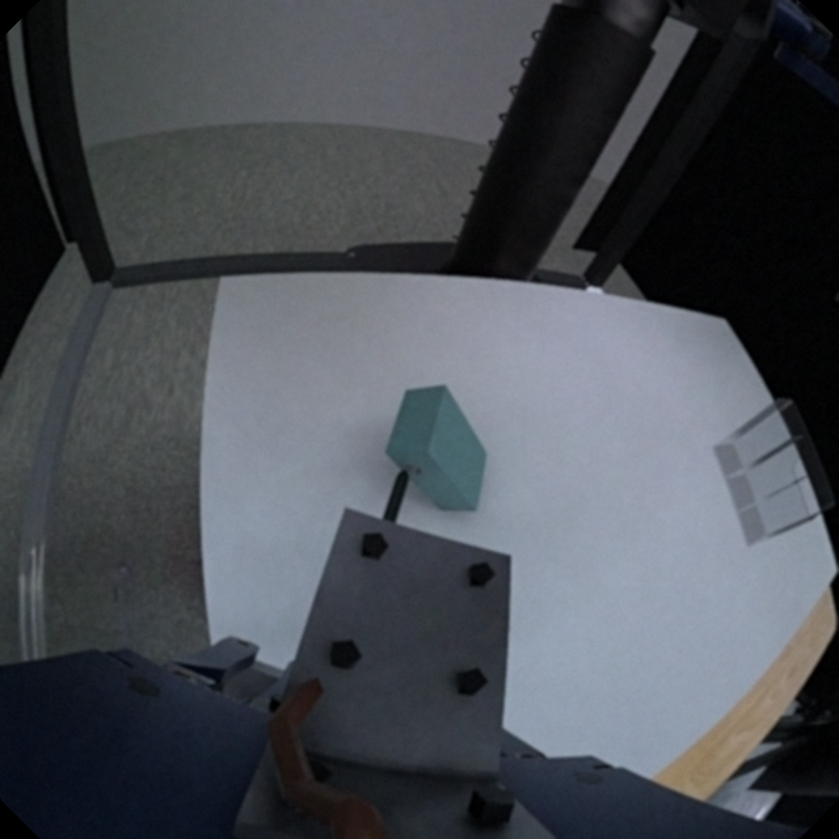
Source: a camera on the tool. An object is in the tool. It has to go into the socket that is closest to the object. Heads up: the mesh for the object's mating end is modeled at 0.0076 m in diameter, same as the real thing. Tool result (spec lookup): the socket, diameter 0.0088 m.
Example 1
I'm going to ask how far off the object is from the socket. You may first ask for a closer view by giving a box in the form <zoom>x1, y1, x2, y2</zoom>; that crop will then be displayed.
<zoom>310, 400, 450, 540</zoom>
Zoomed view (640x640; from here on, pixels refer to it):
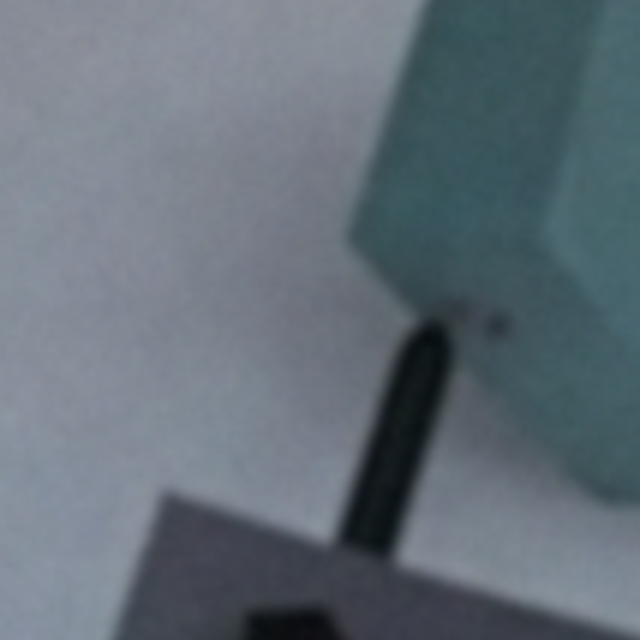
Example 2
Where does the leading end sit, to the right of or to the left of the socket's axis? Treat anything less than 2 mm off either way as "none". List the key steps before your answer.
Leading end at [436, 323], socket at [474, 319]
Gap along the axis ≈ 0.6 mm
Pushed straight in, it lands at [437, 319]
Its miss has a component of 35.5 px left
Scale that way ≈ 8.36 px/mm
Offset = 35.5 / 8.36 = 4.2 mm
Answer: left
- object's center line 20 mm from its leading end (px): [392, 461]
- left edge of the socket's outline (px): [438, 309]
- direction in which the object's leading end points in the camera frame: [0.23, -0.71, 0.67]
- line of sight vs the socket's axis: 64°
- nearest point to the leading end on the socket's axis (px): [473, 324]
